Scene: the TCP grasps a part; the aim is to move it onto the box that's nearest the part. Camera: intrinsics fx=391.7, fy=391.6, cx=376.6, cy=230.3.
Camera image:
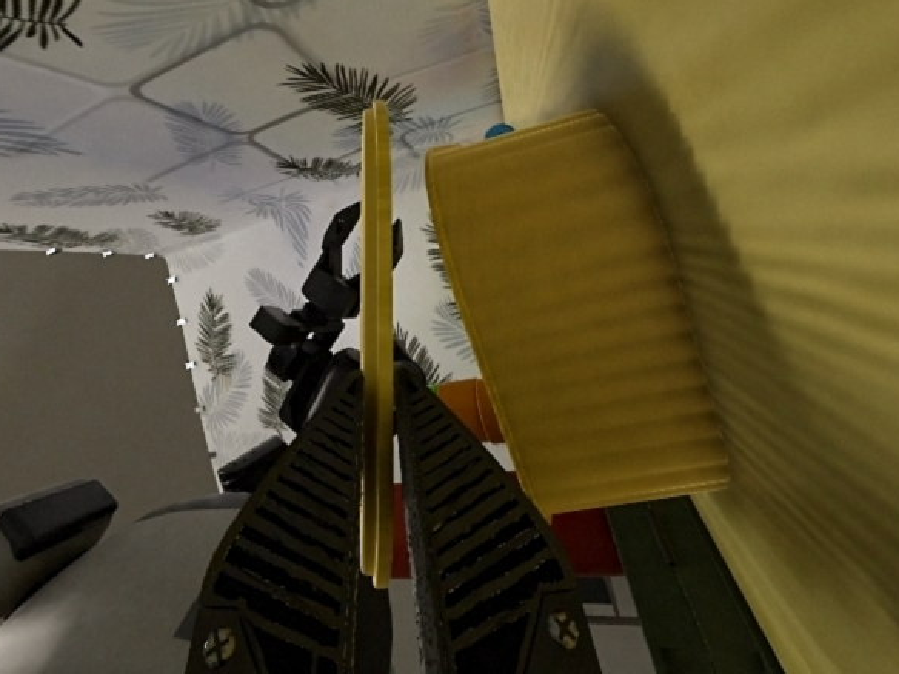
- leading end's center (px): (374, 308)
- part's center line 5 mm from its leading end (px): (365, 308)
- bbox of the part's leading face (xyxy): [369, 103, 393, 585]
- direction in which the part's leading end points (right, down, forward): [1.00, 0.01, 0.04]
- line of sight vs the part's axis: 88°
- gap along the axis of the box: 65.4 mm
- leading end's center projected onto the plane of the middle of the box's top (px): (484, 280)
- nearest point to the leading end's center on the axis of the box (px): (391, 297)
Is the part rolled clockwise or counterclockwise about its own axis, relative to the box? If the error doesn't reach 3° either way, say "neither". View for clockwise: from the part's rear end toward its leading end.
counterclockwise
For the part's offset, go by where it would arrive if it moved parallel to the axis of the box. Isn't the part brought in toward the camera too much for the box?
Yes
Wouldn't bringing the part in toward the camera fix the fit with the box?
No
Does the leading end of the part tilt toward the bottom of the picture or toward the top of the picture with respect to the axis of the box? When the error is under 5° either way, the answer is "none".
down
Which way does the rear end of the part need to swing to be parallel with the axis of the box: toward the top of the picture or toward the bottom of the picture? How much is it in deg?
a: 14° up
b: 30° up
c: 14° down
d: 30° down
c
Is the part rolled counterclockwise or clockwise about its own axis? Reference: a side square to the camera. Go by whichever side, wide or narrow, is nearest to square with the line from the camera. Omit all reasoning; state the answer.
clockwise
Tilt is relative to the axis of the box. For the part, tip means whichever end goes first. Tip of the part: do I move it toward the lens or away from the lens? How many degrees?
Toward the lens, 25°
